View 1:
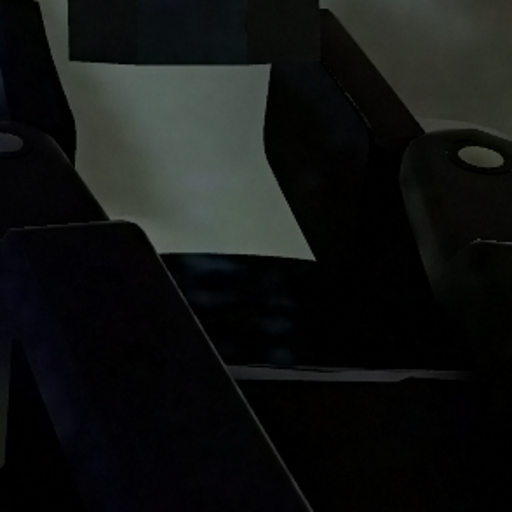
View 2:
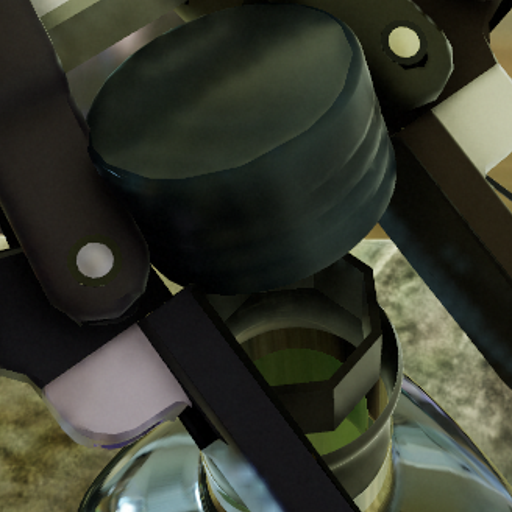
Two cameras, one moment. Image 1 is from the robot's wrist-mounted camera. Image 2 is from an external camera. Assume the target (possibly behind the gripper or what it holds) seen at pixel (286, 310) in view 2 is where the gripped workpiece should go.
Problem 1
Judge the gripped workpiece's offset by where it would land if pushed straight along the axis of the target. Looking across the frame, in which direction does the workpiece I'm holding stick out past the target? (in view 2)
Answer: To the left.
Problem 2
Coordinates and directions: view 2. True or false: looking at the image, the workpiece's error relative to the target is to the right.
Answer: False
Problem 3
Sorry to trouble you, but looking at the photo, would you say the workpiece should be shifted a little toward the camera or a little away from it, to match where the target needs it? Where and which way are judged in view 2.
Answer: toward
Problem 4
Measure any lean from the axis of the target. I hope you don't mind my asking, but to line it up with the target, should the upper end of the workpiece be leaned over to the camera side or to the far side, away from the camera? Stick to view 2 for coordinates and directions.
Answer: Camera side
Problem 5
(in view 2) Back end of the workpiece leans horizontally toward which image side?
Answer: Left
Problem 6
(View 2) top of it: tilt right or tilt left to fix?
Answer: right
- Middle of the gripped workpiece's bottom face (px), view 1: [212, 278]
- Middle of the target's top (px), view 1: [191, 58]
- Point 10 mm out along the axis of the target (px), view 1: [193, 151]
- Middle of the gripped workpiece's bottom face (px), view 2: [267, 196]
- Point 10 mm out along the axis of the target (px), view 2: [283, 272]
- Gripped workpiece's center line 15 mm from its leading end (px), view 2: [226, 100]
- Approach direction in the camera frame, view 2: [-0.04, 0.53, 0.85]
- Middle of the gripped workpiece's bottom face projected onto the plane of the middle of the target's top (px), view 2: [276, 289]
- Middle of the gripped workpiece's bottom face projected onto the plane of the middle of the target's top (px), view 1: [207, 59]
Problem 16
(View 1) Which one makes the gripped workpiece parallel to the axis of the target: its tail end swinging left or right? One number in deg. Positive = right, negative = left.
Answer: -1
